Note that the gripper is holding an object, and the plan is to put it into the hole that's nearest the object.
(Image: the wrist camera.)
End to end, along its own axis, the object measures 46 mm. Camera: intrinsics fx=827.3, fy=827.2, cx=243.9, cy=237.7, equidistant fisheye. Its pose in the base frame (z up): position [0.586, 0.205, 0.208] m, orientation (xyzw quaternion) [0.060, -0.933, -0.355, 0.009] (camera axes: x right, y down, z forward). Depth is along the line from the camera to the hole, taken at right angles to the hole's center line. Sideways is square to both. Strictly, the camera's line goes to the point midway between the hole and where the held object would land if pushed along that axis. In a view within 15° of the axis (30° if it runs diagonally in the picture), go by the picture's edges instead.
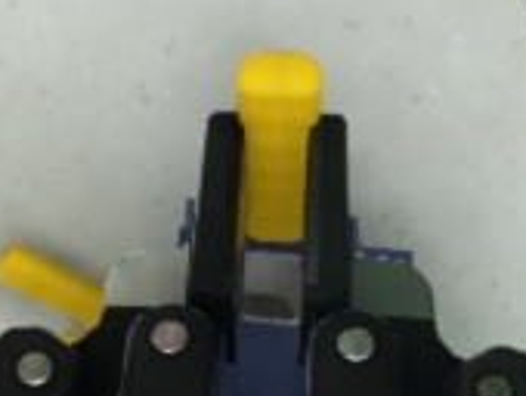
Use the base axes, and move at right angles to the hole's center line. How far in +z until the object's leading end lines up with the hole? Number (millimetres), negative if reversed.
9.8

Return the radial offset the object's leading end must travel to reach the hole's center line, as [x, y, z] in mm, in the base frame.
[-0.3, 5.3, 9.8]

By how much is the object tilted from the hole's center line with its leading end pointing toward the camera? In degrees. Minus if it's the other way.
10.5

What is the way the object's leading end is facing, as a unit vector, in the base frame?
[-0.13, 0.96, -0.26]

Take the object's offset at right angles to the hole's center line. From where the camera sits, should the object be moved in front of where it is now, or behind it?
in front

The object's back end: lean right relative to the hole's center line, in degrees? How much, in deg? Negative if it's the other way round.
-10.8

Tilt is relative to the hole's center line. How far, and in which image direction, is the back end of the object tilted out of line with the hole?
10.8° to the left
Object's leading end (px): (276, 228)
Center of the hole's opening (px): (272, 287)
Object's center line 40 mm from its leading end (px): (280, 87)
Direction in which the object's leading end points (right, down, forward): [0.02, 0.55, 0.84]
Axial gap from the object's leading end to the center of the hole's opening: 3.7 mm
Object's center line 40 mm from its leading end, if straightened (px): (310, 137)
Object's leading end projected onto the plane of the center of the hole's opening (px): (274, 234)
